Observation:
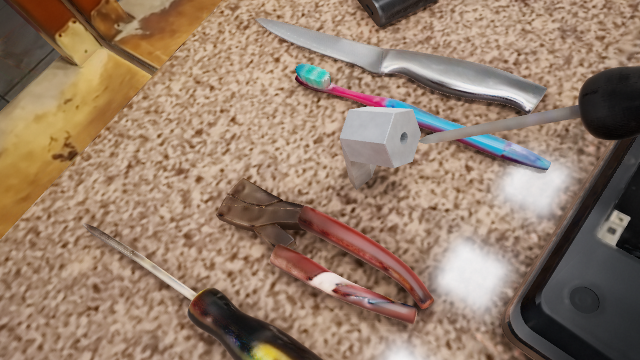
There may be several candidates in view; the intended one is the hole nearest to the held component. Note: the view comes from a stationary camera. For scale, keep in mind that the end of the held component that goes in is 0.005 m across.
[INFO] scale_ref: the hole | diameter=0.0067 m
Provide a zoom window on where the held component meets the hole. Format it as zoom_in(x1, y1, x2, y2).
zoom_in(370, 80, 480, 190)
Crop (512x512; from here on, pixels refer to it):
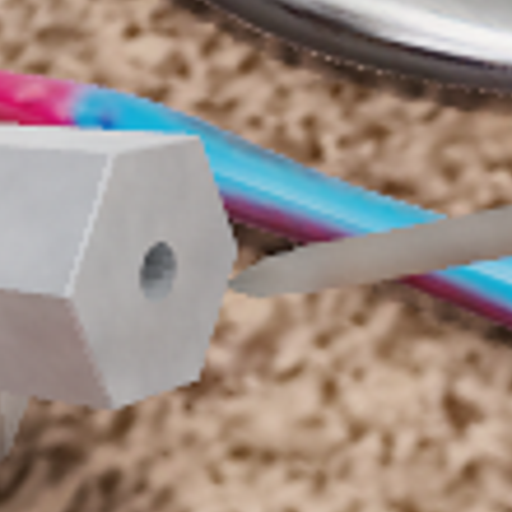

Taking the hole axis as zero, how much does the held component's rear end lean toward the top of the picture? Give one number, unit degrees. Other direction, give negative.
14

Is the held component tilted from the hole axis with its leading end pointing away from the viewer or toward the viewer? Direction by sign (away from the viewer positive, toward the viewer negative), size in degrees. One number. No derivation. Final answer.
7

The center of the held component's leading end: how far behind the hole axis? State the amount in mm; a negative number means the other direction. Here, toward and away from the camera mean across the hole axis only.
7.3

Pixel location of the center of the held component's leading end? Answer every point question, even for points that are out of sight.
[229, 284]

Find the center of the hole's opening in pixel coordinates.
[158, 272]

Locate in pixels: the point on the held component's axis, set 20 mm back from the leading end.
[385, 254]

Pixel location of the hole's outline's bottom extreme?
[154, 303]

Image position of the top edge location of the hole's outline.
[162, 241]

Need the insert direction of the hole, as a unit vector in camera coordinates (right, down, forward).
[-0.70, -0.16, 0.69]

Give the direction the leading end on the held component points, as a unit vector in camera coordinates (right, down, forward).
[-0.62, 0.08, 0.78]

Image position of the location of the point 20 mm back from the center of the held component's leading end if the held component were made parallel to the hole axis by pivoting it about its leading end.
[396, 303]

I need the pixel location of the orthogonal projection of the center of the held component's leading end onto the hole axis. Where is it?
[193, 276]

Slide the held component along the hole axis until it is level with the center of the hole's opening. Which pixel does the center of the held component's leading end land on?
[194, 280]
